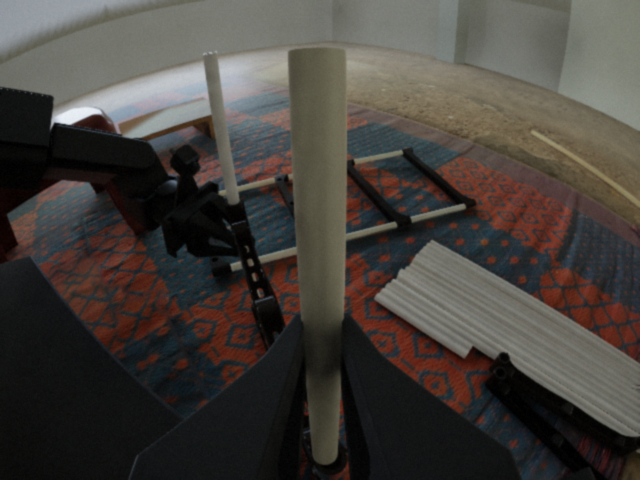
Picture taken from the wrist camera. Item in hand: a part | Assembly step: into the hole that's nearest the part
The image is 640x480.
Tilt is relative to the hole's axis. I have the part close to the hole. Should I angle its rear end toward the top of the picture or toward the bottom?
Bottom
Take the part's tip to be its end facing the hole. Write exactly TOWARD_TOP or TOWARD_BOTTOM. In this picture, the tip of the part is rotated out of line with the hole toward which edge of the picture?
TOWARD_BOTTOM
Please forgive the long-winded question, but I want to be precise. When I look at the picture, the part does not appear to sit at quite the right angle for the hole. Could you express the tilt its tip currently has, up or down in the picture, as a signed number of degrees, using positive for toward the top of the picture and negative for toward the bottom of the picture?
-13°
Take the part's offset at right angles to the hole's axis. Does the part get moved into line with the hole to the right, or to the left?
right
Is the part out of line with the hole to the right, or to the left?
left
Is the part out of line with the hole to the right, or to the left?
left
